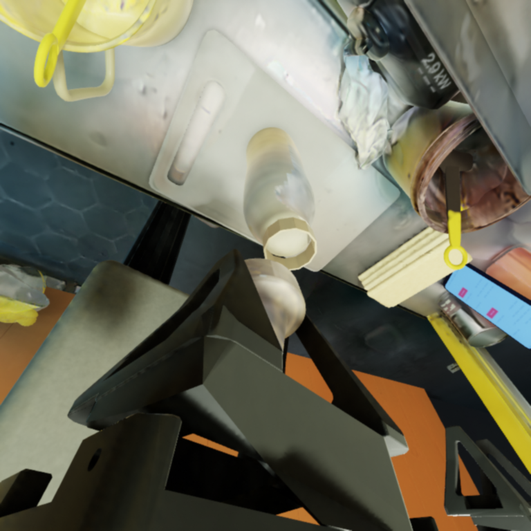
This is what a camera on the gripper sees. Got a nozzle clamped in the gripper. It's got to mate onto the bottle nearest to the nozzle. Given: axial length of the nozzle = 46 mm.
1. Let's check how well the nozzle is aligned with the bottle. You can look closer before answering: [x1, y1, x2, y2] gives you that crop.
[120, 120, 370, 370]
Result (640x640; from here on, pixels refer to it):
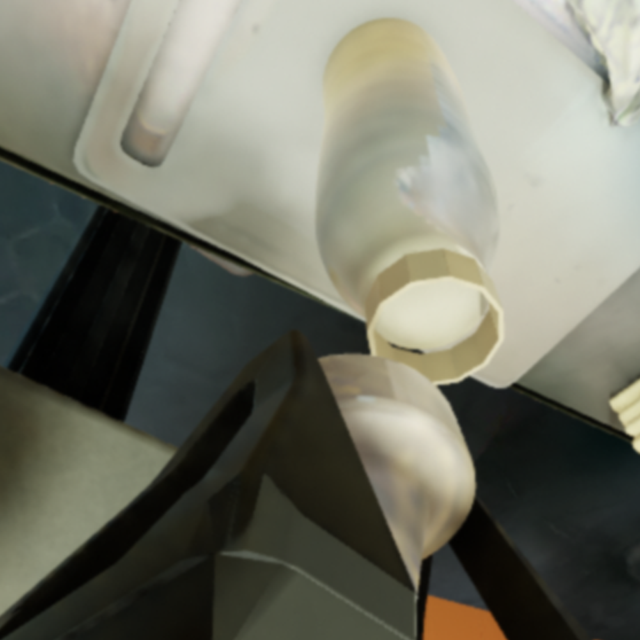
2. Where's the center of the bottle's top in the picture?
[436, 335]
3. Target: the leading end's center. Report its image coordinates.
[352, 441]
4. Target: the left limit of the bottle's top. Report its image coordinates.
[368, 344]
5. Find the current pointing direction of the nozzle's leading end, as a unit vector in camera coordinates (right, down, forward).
[-0.09, -0.52, 0.85]
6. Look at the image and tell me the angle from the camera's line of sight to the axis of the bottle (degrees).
39°
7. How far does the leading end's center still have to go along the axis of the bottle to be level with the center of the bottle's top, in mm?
52 mm
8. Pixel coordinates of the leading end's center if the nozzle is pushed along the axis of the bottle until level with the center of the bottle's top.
[345, 296]
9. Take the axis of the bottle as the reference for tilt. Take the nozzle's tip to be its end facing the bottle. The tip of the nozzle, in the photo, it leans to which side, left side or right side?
left
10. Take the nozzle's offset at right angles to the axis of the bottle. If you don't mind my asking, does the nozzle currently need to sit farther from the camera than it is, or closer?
farther
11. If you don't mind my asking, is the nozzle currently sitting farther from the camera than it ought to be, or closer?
closer
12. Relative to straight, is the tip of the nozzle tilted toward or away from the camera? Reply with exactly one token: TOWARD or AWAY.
AWAY
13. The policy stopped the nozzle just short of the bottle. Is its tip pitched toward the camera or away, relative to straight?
Its tip is pitched away from the camera.
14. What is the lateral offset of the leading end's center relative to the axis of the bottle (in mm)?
29 mm
